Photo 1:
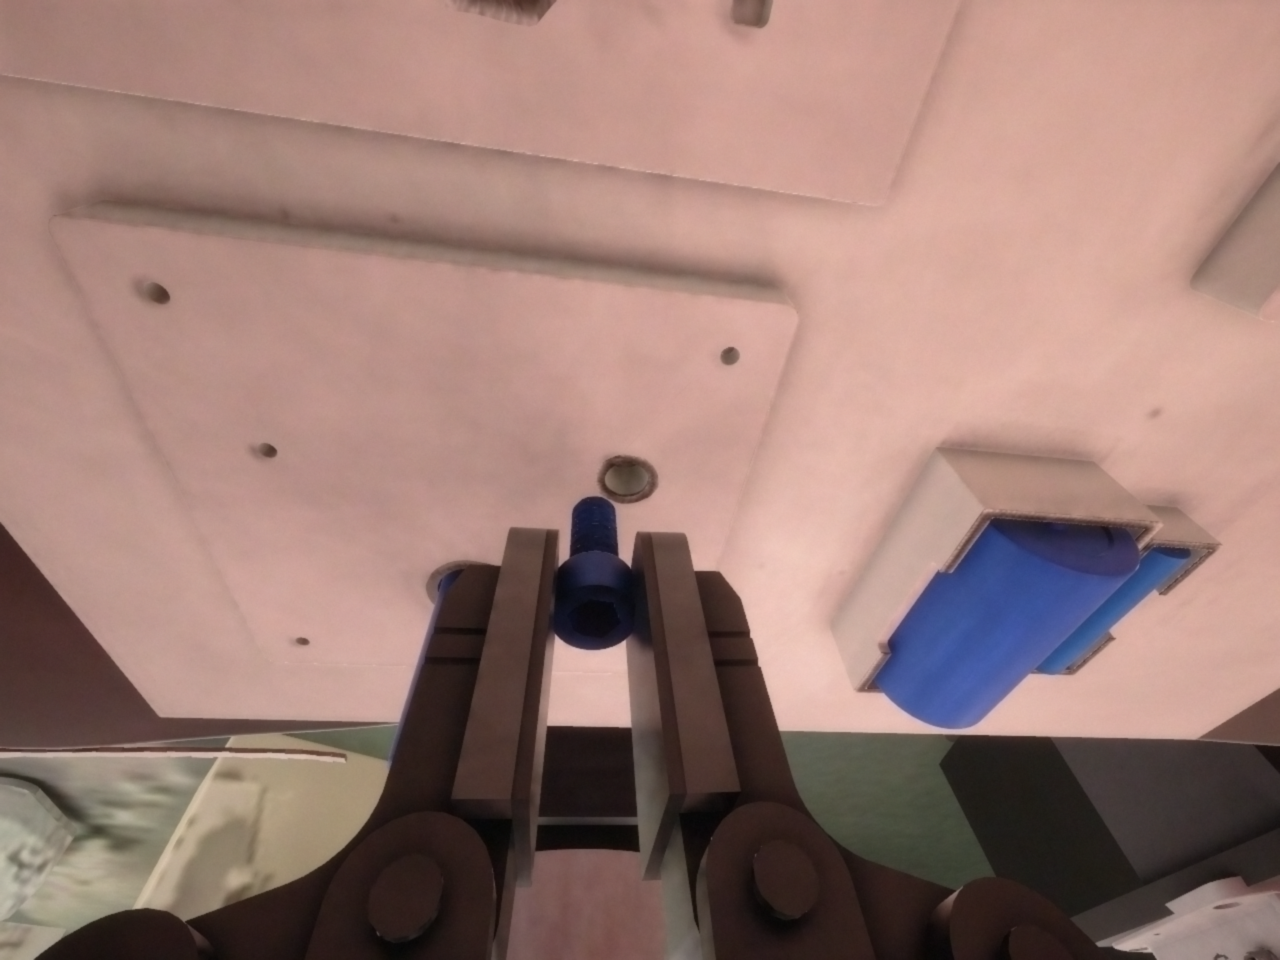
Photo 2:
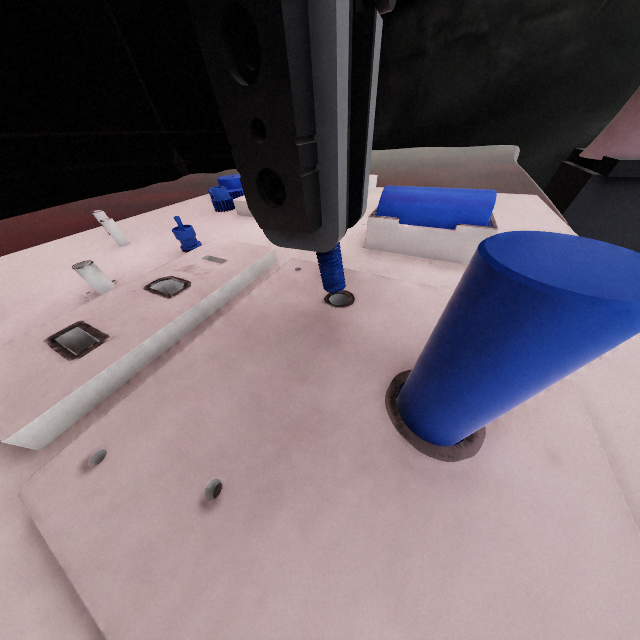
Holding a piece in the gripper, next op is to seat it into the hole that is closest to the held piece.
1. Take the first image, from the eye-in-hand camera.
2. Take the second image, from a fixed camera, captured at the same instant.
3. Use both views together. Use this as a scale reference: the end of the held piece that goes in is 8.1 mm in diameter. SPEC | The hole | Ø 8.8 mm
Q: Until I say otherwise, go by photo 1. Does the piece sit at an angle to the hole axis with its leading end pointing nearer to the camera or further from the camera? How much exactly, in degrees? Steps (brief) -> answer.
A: Leading end at (593, 513)
20 mm back along its center line: (594, 582)
If it were straight, that would be at (591, 598)
The difference has a component of 14.5 px nearer to the camera
At about 4.14 px/mm, that's 14.5 / 4.14 = 3.5 mm
Its tail end leans asin(3.5 / 20) = 10° that way, so its leading end points further from the camera
So: 10° further
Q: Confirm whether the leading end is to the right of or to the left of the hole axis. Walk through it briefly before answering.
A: Leading end at (593, 513), hole at (626, 480)
Gap along the axis ≈ 10.1 mm
Pushed straight in, it lands at (594, 479)
Its miss has a component of 31.9 px to the left
Scale that way ≈ 4.96 px/mm
Offset = 31.9 / 4.96 = 6.4 mm
So: Left
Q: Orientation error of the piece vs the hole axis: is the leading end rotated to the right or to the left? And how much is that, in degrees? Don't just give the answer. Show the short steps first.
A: Leading end at (593, 513)
20 mm back along its center line: (594, 582)
If it were straight, that would be at (591, 598)
The difference has a component of 3.1 px to the right
At about 6.4 px/mm, that's 3.1 / 6.4 = 0.5 mm
Its tail end leans asin(0.5 / 20) = 1° that way, so its leading end points to the left
So: 1° left
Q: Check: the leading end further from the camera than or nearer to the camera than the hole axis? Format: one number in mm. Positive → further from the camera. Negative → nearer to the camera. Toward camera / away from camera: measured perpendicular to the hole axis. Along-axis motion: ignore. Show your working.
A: Photo 1: leading end at (593, 513), hole at (626, 480)
Photo 2: leading end at (334, 287), hole at (339, 298)
Let g be the gap along the axis, d the offset away from photo 1's camera, and s the offset to the right in photo 1
s ≈ -6.4 mm
In photo 1 it looks 5.9 mm out along the axis: 0.63 g + 0.77 d + 0.04 s = 5.9
In photo 2 it looks 4.1 mm out along the axis: 0.78 g - 0.16 d + 0.6 s = 4.1
Solving: g = 10.1 mm, d = -0.3 mm
So: -0.3
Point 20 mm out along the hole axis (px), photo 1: (630, 552)
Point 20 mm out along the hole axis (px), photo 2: (340, 253)
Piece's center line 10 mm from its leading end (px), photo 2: (329, 261)
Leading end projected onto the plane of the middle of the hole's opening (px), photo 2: (334, 308)
